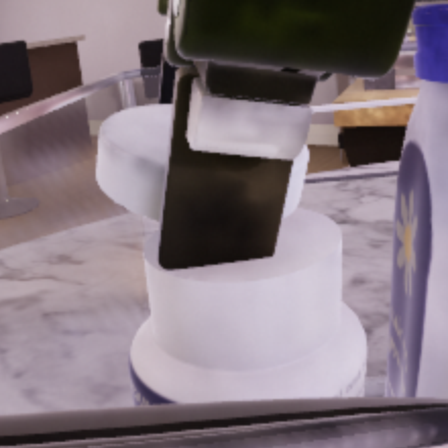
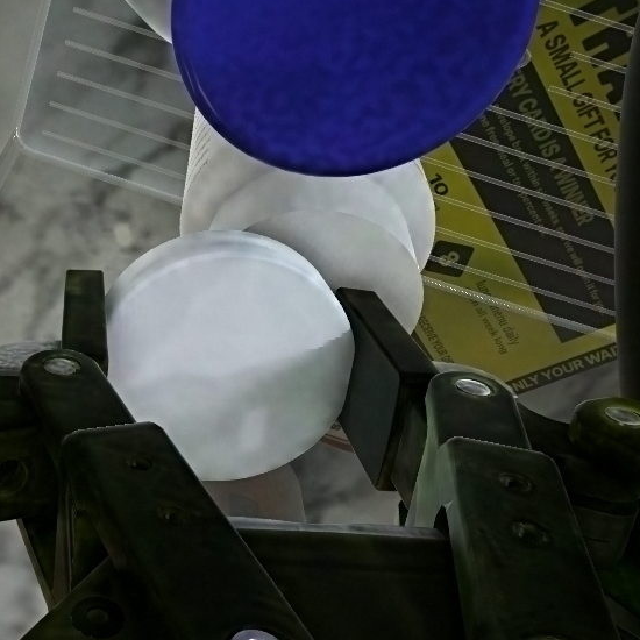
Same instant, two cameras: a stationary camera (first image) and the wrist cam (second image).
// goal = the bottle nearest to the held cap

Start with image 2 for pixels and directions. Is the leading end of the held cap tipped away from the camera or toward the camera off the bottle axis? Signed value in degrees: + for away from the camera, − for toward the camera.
10

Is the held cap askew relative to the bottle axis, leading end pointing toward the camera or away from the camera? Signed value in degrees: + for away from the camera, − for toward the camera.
10
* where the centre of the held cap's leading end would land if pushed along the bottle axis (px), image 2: (216, 317)
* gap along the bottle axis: 8.4 mm
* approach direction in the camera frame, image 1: [0.14, 0.97, 0.19]
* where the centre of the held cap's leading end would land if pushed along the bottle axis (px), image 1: (202, 215)
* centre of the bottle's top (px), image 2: (309, 302)
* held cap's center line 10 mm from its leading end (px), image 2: (223, 370)
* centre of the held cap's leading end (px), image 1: (198, 181)
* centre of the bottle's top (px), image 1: (242, 237)

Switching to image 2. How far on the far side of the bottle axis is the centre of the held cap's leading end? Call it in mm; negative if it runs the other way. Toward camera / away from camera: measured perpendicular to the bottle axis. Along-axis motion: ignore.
3.6

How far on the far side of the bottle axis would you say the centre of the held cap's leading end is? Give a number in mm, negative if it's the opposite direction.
3.6
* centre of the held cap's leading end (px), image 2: (214, 344)
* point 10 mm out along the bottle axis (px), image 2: (312, 334)
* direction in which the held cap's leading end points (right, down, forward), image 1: [-0.07, 0.94, 0.35]

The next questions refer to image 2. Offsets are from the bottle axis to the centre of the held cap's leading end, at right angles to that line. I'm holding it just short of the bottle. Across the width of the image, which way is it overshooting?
To the left.
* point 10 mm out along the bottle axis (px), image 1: (238, 191)
